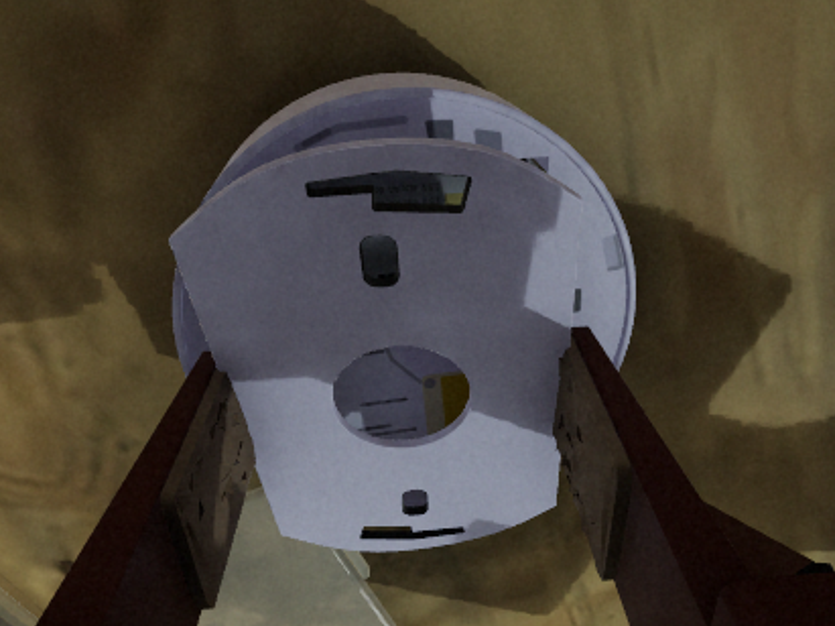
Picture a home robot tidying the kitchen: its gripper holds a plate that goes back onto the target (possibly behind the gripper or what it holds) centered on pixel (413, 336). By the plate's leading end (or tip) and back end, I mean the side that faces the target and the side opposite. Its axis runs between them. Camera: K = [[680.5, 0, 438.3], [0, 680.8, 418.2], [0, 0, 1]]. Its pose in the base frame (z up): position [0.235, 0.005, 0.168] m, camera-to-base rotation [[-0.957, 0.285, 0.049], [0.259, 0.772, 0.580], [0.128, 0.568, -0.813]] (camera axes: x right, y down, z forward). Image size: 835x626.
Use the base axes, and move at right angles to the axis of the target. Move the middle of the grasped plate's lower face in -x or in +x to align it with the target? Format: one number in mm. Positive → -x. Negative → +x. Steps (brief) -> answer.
Move right ≈ 4.7 mm, along [-0.99, 0.14, 0.00]
Move away from the camera ≈ 1.3 mm, along [0.14, 0.99, 0.00]
x: 4.7 × -0.99 + 1.3 × 0.14 = -4.5 mm
Final answer: +4.5

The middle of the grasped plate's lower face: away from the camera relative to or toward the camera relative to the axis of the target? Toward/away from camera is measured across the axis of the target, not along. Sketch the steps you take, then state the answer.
Leading end at (399, 393), target at (413, 336)
Gap along the axis ≈ 23.4 mm
Pushed straight on, it lands at (390, 334)
Its miss has a component of 5.4 px toward the camera
Scale that way ≈ 4.17 px/mm
Offset = 5.4 / 4.17 = 1.3 mm
Final answer: Toward

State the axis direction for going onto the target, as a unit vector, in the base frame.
[0.00, 0.00, -1.00]

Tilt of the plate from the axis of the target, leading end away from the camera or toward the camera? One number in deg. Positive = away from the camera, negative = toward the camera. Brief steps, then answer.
Leading end at (399, 393)
10 mm back along its center line: (400, 432)
If it were straight, that would be at (404, 425)
The difference has a component of 7.7 px away from the camera
At about 4.67 px/mm, that's 7.7 / 4.67 = 1.6 mm
Its back end leans asin(1.6 / 10) = 9° that way, so its leading end points toward the camera
Final answer: -9

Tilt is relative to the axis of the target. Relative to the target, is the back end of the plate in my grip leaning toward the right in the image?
No

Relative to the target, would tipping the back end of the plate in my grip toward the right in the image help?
Yes

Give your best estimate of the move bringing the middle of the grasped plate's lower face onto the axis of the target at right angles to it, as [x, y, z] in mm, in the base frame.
[-4.4, 1.9, 0.0]

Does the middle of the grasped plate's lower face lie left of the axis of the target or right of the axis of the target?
Left
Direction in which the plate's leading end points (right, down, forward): [-0.06, -0.71, 0.71]
